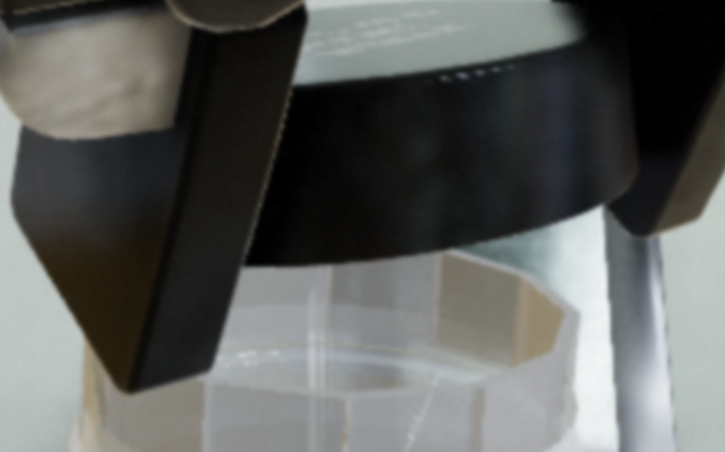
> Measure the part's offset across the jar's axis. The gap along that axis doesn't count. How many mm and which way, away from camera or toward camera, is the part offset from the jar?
5 mm away from the camera.
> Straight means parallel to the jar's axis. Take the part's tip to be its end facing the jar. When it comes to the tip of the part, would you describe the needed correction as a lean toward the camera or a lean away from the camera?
Away
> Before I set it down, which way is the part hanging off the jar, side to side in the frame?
Right
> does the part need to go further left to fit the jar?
yes
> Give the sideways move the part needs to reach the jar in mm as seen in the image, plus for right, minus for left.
-2 mm
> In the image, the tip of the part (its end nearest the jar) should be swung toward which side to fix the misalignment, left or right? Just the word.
left
